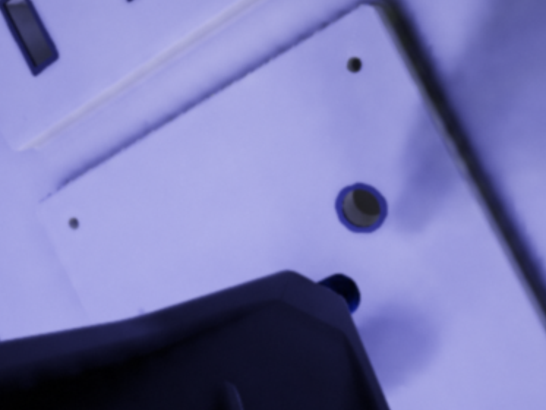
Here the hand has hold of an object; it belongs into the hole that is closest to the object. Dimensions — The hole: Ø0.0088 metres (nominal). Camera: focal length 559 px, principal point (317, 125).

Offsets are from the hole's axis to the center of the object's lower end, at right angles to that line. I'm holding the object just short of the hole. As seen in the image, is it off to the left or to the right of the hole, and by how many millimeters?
To the right, 1 mm

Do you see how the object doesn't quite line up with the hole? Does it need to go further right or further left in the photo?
It needs to go further left.

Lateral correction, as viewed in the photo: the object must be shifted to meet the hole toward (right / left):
Left

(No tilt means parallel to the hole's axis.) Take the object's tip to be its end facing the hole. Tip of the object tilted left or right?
Right

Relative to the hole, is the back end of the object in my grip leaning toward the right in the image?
No

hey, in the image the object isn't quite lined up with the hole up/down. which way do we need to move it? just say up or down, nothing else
up
